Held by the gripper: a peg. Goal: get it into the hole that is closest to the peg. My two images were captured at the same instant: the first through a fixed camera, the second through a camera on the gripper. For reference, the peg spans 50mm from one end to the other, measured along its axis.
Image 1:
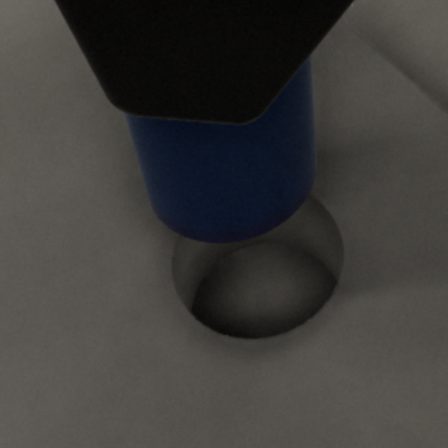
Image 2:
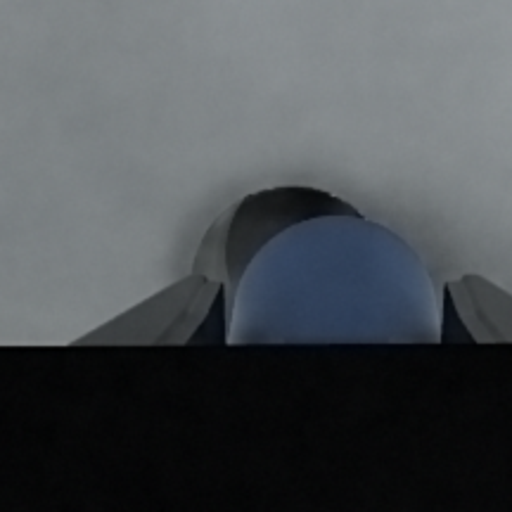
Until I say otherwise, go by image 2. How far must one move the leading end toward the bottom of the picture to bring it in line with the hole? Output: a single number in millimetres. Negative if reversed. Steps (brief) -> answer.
Leading end at [335, 312], hole at [291, 287]
Gap along the axis ≈ 8.4 mm
Pushed straight in, it lands at [351, 290]
Its miss has a component of 2.7 px toward the bottom of the picture
Scale that way ≈ 11.87 px/mm
Offset = 2.7 / 11.87 = 0.2 mm
Answer: -0.2

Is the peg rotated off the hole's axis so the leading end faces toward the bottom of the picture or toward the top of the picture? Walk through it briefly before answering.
Leading end at [335, 312]
10 mm back along its center line: [334, 348]
If it were straight, that would be at [314, 342]
The difference has a component of 6.1 px toward the bottom of the picture
At about 13.2 px/mm, that's 6.1 / 13.2 = 0.5 mm
Its rear end leans asin(0.5 / 10) = 3° that way, so its leading end points toward the top of the picture
Answer: Up

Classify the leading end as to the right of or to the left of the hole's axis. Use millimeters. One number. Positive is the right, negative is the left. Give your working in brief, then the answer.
Leading end at [335, 312], hole at [291, 287]
Gap along the axis ≈ 8.4 mm
Pushed straight in, it lands at [351, 290]
Its miss has a component of 60.0 px to the right
Scale that way ≈ 11.91 px/mm
Offset = 60.0 / 11.91 = 5.0 mm
Answer: +5.0
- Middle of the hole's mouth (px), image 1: [255, 258]
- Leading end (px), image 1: [230, 175]
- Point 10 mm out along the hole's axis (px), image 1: [247, 211]
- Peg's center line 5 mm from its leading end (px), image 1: [224, 140]
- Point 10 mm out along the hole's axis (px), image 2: [269, 314]
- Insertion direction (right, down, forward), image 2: [0.01, -0.02, 1.00]
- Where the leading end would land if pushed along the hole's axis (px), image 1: [238, 217]

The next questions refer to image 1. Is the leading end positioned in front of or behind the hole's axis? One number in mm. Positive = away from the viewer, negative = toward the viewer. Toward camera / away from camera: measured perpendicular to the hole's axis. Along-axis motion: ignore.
+5.0

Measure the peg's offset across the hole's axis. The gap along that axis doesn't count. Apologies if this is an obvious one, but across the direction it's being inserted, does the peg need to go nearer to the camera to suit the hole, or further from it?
nearer
